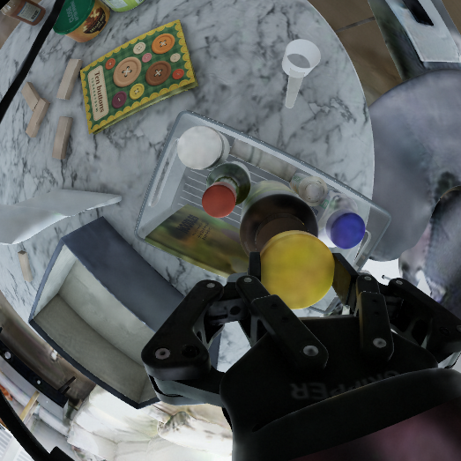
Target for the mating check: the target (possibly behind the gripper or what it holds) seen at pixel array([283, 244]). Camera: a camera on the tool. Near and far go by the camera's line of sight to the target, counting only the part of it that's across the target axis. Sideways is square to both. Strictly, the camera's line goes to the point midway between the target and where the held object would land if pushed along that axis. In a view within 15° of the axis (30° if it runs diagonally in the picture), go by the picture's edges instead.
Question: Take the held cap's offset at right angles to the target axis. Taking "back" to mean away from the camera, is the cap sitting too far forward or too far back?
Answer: too far back

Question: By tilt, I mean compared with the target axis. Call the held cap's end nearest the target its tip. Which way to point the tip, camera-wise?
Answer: Toward the camera.

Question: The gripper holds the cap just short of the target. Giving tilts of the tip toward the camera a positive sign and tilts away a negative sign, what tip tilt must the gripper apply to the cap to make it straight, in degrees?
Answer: +7°
